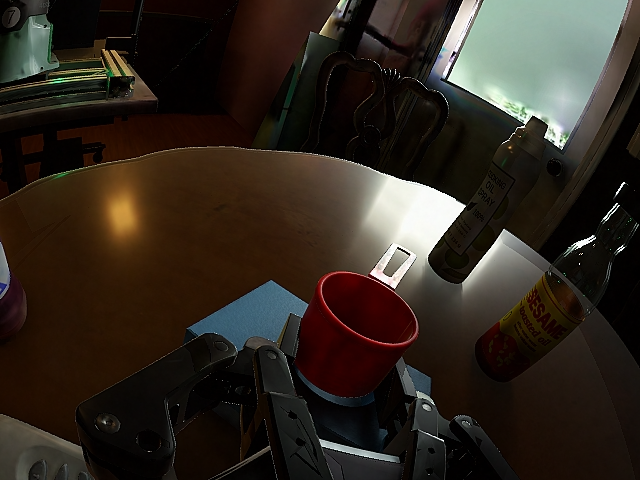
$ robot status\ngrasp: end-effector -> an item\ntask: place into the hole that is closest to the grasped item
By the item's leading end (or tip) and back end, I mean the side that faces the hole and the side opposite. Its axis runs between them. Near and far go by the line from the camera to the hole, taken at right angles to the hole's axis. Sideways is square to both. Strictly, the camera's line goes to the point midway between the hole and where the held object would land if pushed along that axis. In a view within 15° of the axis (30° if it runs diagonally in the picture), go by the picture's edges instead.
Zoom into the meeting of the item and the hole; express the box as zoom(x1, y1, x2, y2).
zoom(260, 270, 440, 450)
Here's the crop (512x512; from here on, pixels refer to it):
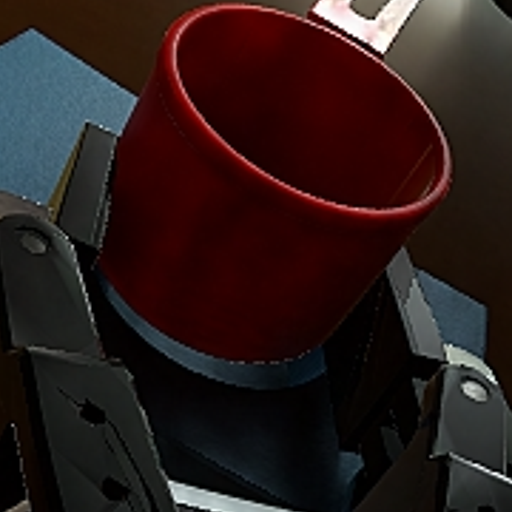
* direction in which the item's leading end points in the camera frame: [-0.37, 0.84, 0.40]
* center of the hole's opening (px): [221, 273]
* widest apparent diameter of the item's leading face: 278 px
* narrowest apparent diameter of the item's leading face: 185 px
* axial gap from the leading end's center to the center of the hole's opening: 10 mm
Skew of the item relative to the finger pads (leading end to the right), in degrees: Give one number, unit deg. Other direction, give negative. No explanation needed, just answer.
0
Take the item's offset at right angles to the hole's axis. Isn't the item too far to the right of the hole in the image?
No
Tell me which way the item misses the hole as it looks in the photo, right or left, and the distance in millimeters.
Left, 3 millimeters
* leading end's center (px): [219, 250]
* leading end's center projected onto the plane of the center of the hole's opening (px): [195, 286]
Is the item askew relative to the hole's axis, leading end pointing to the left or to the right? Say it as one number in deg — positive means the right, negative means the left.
1
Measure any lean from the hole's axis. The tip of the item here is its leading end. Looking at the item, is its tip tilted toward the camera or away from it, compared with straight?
away
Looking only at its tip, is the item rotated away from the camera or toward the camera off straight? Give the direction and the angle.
Away from the camera, 6°
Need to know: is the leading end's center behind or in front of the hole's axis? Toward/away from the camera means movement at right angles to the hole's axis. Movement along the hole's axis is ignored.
in front
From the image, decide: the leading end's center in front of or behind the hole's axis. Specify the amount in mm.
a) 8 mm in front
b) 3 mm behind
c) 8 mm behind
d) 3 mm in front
a
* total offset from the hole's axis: 8 mm
